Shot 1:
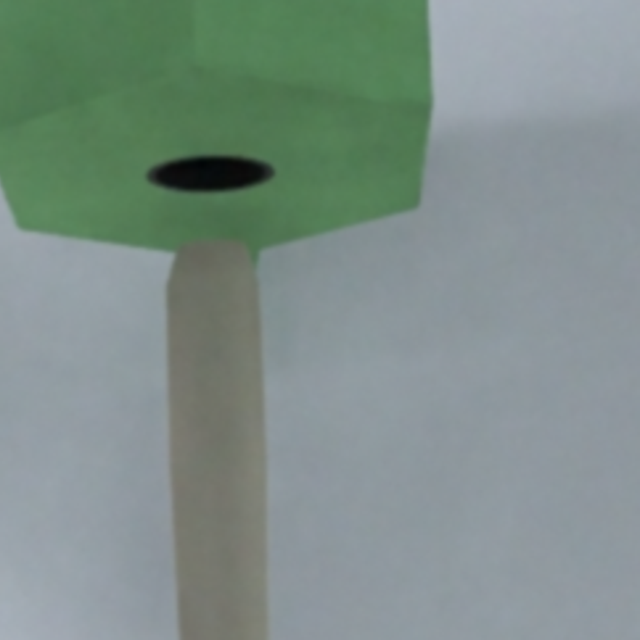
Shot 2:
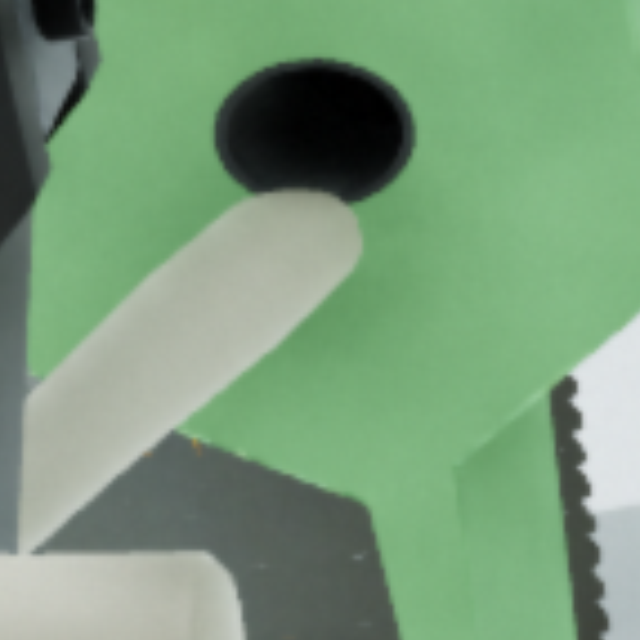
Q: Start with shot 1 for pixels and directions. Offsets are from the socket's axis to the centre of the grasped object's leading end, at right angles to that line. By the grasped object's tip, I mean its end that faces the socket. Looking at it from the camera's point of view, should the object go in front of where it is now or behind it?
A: front
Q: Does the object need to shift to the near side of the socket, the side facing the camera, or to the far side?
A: near
